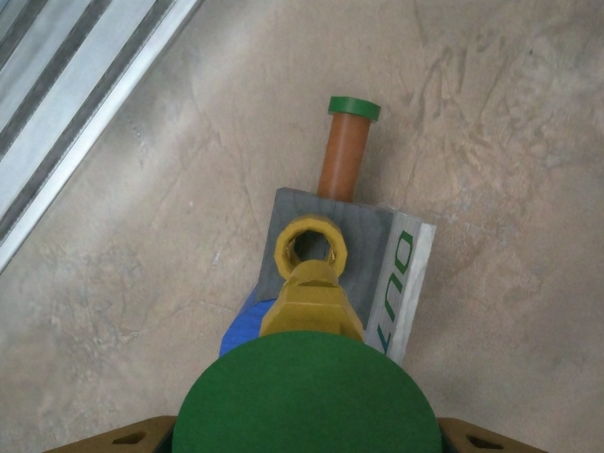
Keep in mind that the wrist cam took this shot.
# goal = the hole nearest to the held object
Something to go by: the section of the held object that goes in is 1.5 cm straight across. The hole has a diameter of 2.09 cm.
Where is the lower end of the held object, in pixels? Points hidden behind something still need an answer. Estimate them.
(314, 276)

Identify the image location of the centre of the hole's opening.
(310, 254)

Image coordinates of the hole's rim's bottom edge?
(310, 281)

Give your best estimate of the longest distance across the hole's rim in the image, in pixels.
54

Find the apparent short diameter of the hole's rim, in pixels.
53

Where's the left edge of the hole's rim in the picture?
(283, 254)

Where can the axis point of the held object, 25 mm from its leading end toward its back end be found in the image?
(311, 330)

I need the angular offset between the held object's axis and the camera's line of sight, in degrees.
34.7

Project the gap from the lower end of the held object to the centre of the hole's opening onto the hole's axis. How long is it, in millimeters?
Can't tell exactly from nearly end-on: probably 28 to 46 mm. A side view would settle it.

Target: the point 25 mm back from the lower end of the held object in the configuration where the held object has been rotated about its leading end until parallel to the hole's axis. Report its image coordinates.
(312, 299)

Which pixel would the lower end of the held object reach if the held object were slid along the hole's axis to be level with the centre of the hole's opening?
(316, 255)

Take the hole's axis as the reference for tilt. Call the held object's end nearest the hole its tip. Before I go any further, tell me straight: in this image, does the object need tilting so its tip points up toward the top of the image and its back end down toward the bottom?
No

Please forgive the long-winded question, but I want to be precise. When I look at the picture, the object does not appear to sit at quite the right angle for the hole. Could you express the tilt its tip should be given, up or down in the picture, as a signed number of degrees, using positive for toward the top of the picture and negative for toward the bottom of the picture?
-20.9°

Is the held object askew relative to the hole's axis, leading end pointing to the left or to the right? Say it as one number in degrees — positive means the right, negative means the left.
0.4

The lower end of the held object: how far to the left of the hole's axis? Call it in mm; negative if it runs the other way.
-2.3

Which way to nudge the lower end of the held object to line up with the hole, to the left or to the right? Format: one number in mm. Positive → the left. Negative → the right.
2.3
